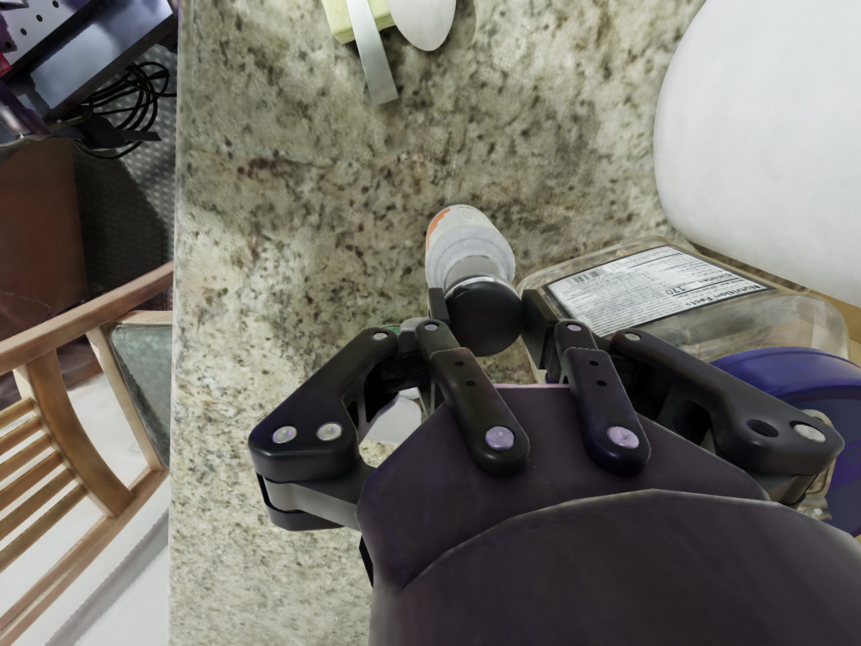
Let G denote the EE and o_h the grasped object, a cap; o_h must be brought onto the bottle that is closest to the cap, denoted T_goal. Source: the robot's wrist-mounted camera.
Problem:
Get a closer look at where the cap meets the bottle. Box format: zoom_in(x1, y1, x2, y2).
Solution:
zoom_in(380, 230, 530, 380)
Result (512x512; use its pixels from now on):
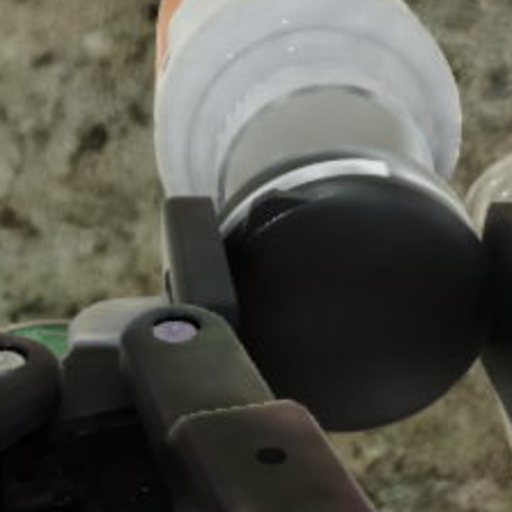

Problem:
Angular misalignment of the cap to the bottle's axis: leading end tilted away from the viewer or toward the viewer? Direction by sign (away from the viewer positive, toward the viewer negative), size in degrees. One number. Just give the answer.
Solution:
-5

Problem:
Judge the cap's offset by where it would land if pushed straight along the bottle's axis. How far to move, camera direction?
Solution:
10.3 mm toward the camera.

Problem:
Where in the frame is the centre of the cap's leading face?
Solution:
[336, 269]

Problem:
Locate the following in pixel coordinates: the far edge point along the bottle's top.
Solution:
[355, 283]

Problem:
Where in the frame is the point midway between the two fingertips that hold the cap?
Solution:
[338, 265]

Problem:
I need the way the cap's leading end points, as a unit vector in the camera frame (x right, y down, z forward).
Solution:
[-0.01, -0.52, 0.85]

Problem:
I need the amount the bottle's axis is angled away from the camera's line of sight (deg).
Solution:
22

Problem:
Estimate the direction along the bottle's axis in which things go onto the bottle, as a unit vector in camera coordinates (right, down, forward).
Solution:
[-0.01, -0.45, 0.89]

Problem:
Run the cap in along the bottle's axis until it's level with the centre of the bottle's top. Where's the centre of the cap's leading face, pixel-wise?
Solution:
[331, 255]

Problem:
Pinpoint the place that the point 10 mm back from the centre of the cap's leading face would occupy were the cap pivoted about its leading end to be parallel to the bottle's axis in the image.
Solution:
[345, 299]

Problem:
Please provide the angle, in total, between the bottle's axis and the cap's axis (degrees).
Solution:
5
